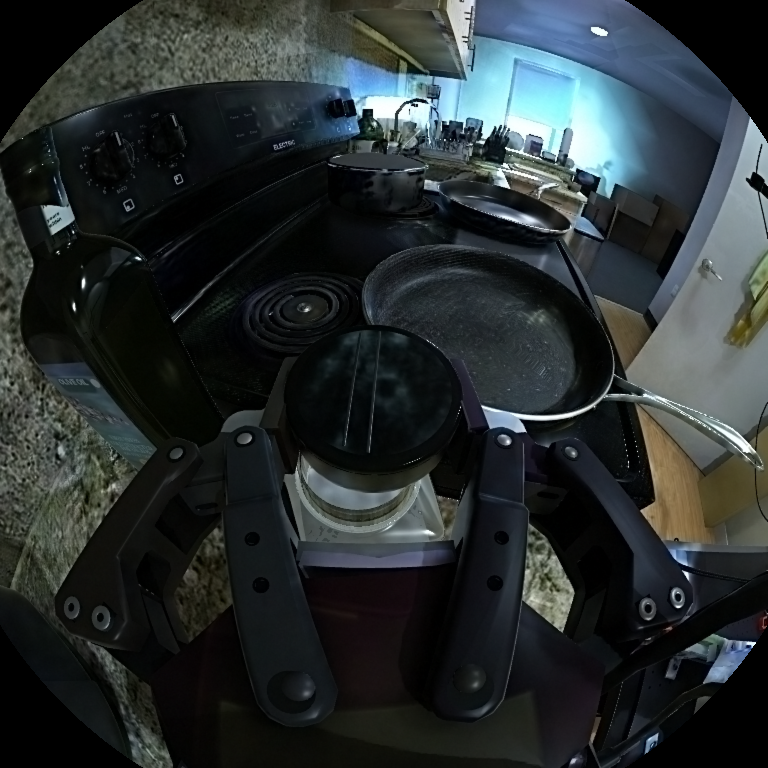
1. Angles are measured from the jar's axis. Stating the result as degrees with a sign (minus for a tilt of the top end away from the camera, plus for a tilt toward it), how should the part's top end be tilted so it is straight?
-2°
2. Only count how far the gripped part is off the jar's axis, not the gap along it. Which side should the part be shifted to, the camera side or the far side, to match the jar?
The camera side, 3.9 mm.
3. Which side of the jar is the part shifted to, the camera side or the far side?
The far side, 3.9 mm.
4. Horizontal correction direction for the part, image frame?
left
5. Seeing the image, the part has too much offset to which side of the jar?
The right
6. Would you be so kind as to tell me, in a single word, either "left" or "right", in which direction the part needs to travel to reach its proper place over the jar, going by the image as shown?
left
